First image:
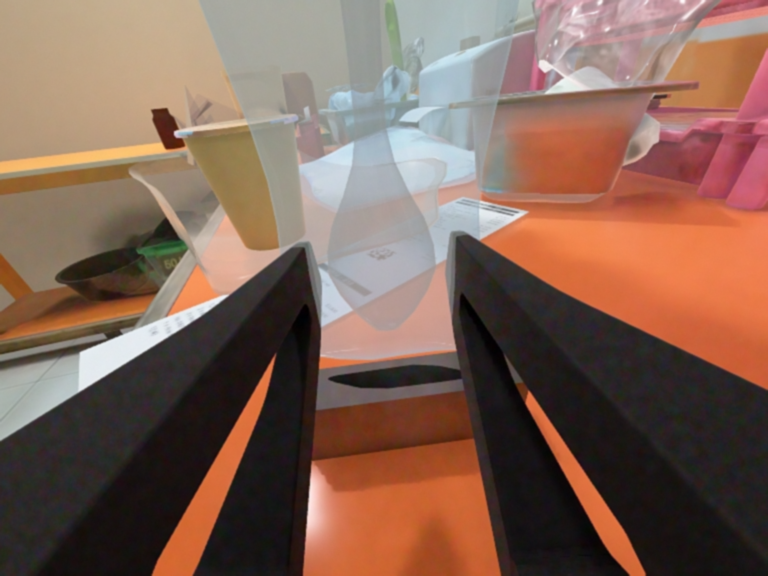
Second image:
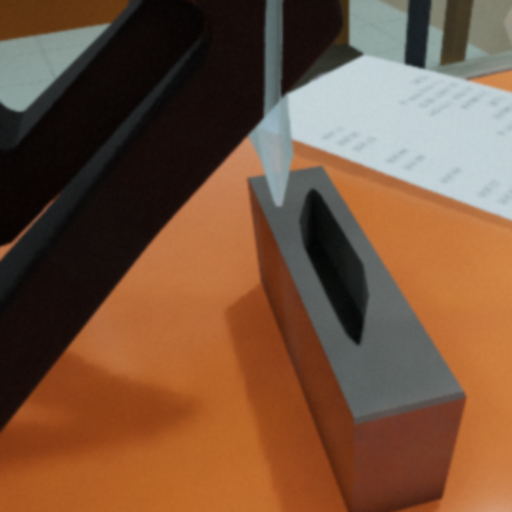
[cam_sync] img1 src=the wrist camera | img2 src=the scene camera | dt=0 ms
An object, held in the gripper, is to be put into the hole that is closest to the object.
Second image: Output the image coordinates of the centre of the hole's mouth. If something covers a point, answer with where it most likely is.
[332, 255]

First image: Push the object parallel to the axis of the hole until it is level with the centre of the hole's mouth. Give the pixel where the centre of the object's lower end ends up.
[394, 404]

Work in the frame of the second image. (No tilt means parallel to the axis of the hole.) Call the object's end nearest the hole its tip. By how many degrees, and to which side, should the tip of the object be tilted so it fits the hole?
3° to the right

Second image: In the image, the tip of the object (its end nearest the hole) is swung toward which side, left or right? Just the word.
left

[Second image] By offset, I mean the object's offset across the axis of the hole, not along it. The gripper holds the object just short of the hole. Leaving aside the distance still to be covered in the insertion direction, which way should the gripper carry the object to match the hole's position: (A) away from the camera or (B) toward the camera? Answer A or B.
B

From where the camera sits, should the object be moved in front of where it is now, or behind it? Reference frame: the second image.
in front

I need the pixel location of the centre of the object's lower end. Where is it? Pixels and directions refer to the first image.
[389, 353]

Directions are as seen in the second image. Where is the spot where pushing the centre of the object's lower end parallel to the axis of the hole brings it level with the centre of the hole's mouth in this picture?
[272, 255]

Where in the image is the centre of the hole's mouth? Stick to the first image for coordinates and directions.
[401, 376]

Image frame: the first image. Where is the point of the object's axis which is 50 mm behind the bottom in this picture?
[372, 154]

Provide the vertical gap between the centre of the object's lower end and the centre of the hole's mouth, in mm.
22.3 mm

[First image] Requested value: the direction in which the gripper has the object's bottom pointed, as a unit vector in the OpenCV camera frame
[0.07, 0.86, 0.50]

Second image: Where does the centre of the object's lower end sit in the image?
[259, 133]

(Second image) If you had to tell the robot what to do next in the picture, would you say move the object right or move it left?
I'd say move it right.

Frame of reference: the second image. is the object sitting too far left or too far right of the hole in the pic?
too far left

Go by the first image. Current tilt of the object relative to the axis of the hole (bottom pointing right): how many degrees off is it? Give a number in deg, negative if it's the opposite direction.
-1

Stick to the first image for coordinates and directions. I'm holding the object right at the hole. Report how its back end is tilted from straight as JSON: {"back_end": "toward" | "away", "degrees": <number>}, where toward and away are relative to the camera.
{"back_end": "away", "degrees": 3}

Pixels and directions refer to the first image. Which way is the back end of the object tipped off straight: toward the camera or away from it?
The back end is tipped away from the camera.

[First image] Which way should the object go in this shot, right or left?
It should go right.
